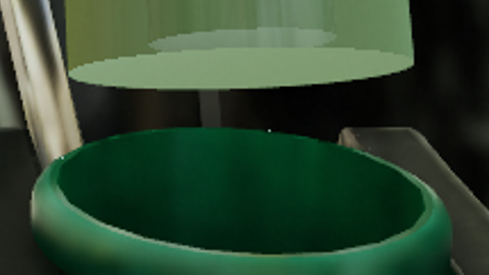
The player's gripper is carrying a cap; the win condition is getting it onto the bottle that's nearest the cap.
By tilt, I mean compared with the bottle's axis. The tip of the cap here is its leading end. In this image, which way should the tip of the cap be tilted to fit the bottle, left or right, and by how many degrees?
Left, 5 degrees
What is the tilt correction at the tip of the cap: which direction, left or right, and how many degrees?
Left, 5°
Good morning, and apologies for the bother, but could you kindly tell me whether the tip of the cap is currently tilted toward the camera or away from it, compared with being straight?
Toward
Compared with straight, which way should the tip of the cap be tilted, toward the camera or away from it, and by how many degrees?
Away from the camera, 23°
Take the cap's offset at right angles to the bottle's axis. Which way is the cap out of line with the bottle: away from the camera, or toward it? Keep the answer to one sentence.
It is out of line away from the camera.
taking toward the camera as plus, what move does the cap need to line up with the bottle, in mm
+5 mm
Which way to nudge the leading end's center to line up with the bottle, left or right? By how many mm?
right, 1 mm
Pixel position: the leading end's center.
[237, 186]
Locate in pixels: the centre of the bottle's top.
[238, 70]
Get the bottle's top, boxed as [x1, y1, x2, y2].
[67, 47, 413, 89]
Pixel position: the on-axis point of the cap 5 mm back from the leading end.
[236, 249]
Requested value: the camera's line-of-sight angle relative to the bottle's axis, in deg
83 deg
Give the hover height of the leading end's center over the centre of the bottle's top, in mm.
8 mm
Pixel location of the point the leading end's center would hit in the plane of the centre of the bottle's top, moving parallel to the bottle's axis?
[230, 78]
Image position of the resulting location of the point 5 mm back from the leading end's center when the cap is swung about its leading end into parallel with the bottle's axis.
[242, 254]
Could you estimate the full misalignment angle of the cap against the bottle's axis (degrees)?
23 deg
